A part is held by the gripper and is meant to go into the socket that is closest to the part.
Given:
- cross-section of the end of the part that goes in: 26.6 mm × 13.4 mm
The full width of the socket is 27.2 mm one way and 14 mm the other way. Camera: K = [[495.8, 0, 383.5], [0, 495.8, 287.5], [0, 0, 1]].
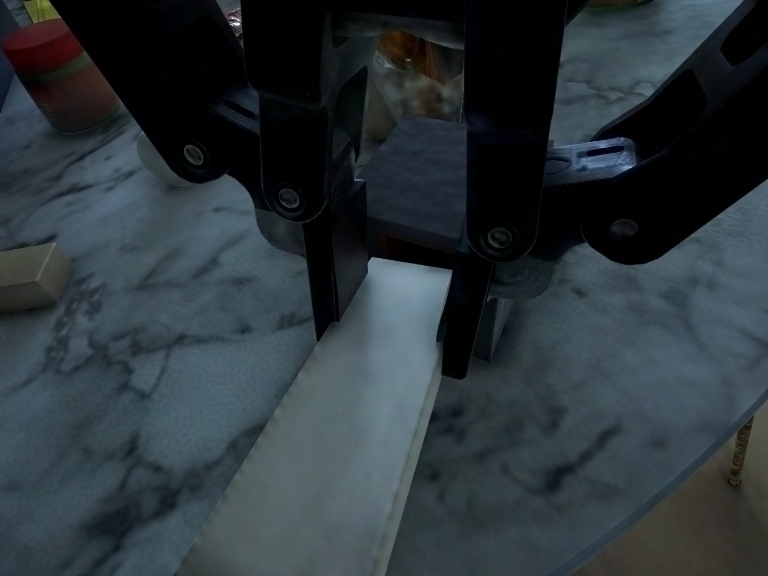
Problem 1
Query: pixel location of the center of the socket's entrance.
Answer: x=428, y=264
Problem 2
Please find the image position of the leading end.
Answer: x=416, y=283
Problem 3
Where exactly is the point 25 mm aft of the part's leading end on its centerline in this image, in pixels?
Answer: x=391, y=338
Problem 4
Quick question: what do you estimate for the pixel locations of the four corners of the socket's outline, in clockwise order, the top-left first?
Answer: x=385, y=235, x=473, y=260, x=471, y=292, x=388, y=267
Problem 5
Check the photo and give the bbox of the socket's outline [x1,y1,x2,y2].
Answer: [385, 235, 473, 292]
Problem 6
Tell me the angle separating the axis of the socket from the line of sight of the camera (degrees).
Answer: 52
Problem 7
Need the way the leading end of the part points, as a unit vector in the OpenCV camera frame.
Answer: [0.29, -0.55, 0.79]
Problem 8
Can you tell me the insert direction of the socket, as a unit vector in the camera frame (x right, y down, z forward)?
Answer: [0.44, -0.71, 0.55]
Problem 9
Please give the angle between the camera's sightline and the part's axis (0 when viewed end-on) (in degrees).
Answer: 36
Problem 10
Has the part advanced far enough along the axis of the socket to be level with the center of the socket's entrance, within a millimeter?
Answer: No
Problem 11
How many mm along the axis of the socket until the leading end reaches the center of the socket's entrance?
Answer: 9.6 mm
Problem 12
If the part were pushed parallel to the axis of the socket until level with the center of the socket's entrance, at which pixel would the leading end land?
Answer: x=429, y=259
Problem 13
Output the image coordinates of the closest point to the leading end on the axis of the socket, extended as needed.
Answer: x=415, y=287
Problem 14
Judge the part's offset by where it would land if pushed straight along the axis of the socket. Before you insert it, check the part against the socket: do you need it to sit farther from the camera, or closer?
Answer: Farther
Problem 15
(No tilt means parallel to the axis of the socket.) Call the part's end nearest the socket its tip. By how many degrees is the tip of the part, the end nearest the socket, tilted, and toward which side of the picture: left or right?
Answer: 4° to the left
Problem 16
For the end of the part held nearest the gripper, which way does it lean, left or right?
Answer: right
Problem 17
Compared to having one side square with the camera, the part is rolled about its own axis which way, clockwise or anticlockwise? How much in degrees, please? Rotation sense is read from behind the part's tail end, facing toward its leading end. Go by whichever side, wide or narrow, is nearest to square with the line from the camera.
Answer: 17° anticlockwise
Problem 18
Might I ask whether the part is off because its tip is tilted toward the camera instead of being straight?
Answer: No
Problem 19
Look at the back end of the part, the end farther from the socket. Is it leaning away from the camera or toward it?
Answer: Toward it
